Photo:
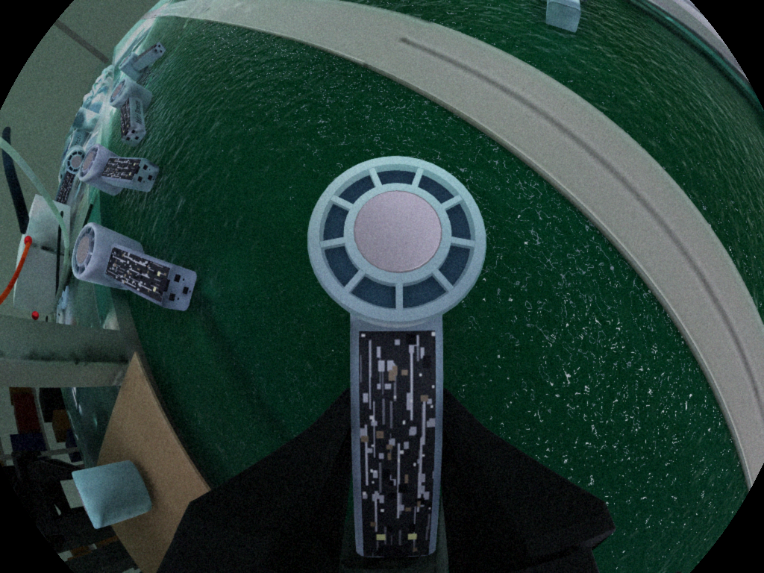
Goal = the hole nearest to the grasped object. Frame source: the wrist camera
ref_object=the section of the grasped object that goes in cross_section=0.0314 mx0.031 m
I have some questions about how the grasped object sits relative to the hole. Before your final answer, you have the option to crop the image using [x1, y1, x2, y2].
[150, 153, 570, 573]
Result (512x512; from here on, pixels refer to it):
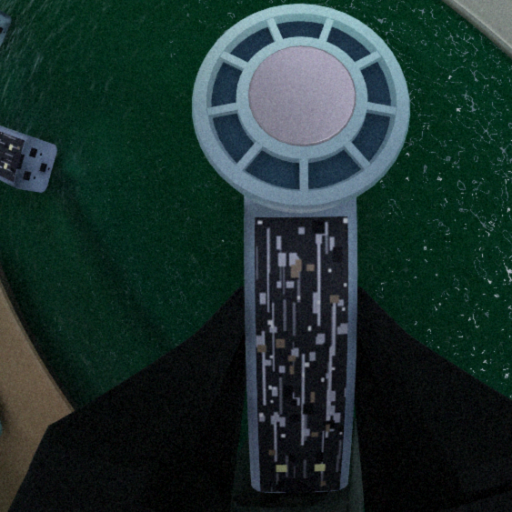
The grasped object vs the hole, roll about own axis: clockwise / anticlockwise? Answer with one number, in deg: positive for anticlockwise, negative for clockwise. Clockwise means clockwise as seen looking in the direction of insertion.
11.3
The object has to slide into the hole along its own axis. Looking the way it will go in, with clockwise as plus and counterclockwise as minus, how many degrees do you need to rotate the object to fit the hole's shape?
+11.3°
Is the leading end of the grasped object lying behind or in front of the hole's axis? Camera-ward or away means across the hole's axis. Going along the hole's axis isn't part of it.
in front
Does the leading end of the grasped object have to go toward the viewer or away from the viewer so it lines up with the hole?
away
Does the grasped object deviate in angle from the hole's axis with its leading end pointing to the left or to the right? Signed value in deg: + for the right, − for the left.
-11.8
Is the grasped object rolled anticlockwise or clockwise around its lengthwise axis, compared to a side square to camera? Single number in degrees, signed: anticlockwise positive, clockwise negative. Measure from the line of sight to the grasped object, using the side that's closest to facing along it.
1.9
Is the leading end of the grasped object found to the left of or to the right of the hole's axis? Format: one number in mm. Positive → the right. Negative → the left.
6.0
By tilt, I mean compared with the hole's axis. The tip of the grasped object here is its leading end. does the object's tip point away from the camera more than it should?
yes
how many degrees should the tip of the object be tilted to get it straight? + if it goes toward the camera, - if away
+4.4°
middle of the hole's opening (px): [285, 479]
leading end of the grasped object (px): [298, 466]
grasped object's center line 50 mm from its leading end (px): [299, 343]
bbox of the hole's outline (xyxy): [228, 452, 334, 505]
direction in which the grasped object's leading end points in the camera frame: [0.01, 0.98, -0.18]
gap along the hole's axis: 6.9 mm
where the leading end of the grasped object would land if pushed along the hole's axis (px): [303, 480]
